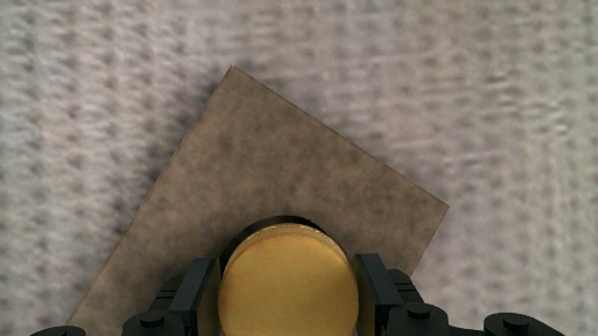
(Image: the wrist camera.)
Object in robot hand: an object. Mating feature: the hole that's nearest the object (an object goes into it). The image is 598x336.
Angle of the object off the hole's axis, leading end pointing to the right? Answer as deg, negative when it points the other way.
10
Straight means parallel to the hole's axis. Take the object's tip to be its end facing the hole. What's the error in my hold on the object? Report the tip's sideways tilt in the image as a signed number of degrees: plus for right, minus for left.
10°
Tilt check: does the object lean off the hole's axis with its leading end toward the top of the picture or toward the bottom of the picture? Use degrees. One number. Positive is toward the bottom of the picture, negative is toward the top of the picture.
-4
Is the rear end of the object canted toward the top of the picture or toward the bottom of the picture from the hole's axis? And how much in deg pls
Down, 4°
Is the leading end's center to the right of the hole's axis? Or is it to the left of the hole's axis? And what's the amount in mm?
0 mm
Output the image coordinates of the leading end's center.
(288, 287)
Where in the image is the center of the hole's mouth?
(285, 287)
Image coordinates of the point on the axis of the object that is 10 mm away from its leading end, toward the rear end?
(288, 296)
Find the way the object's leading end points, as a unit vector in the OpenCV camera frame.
[-0.04, -0.03, 1.00]
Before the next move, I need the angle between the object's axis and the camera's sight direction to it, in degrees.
15°
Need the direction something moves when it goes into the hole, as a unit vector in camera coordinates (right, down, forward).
[-0.21, 0.03, 0.98]
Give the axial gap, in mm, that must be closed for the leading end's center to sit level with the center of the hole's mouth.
4 mm
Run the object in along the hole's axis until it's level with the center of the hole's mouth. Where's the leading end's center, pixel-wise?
(285, 285)
